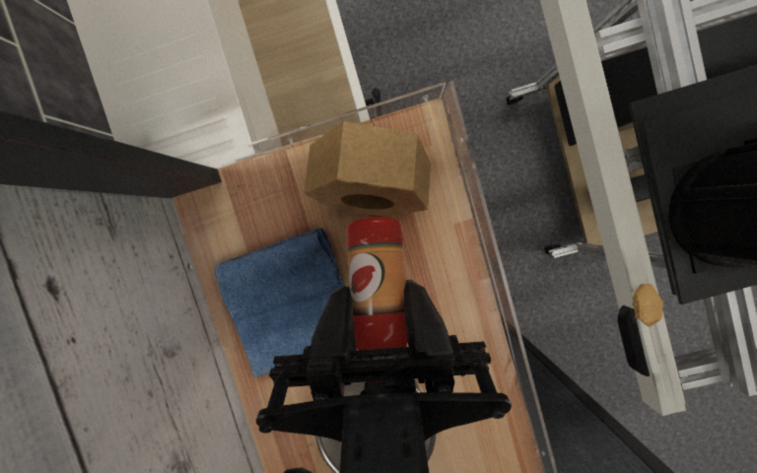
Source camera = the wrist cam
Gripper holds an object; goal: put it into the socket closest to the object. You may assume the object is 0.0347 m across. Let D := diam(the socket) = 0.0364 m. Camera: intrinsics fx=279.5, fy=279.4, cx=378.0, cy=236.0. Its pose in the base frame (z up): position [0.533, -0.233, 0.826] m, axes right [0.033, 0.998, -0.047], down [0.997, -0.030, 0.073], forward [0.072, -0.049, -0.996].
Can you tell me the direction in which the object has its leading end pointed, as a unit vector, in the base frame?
[-0.97, -0.05, -0.25]

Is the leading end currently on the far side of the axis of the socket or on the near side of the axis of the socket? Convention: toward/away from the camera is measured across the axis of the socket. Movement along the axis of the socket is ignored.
Near side

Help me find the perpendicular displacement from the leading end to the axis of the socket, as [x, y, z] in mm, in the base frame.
[2.9, -6.8, -16.2]

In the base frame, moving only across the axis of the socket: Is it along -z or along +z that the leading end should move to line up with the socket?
-z

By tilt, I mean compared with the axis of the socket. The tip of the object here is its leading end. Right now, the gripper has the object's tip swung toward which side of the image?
Left

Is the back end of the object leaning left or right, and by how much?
Right, 9°

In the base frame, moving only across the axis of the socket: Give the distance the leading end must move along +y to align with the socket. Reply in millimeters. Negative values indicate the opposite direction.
-6.8

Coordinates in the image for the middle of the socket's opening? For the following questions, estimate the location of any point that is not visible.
(367,202)

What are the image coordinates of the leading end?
(373,222)

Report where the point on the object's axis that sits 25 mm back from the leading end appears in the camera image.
(376,262)

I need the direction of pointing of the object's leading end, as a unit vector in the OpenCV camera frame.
[-0.07, -0.98, 0.18]

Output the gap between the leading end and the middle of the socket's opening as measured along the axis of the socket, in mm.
16.4

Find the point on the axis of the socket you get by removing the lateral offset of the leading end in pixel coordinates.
(365,226)

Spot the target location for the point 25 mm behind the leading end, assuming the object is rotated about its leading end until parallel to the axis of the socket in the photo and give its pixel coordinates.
(369,262)
